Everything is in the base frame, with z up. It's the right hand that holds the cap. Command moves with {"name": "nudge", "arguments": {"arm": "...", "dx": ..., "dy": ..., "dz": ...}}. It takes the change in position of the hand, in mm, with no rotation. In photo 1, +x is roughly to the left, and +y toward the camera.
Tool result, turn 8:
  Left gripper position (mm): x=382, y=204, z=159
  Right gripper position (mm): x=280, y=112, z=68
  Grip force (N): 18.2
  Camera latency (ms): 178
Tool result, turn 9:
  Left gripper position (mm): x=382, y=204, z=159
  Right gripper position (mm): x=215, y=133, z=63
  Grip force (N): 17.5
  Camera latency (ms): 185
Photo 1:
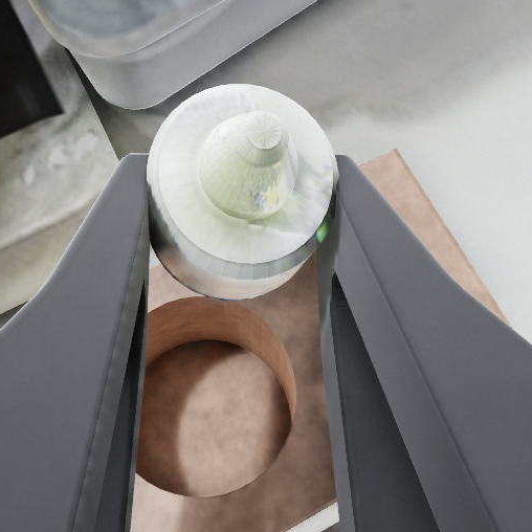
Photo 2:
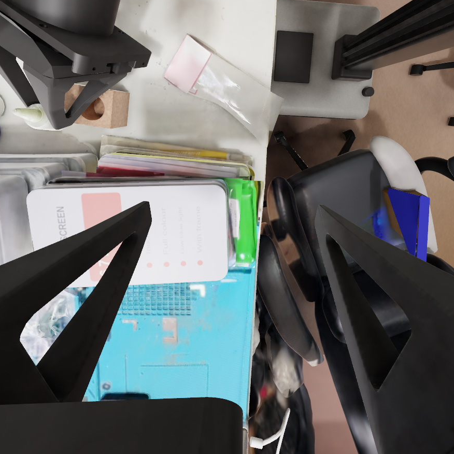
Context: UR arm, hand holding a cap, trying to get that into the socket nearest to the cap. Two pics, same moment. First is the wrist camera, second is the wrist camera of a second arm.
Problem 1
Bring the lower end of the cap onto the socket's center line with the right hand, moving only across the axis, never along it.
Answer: {"name": "nudge", "arguments": {"arm": "right", "dx": 4, "dy": 17, "dz": 0}}

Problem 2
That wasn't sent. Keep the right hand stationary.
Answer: {"name": "nudge", "arguments": {"arm": "right", "dx": 0, "dy": 0, "dz": 0}}

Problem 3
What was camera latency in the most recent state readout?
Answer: 185 ms
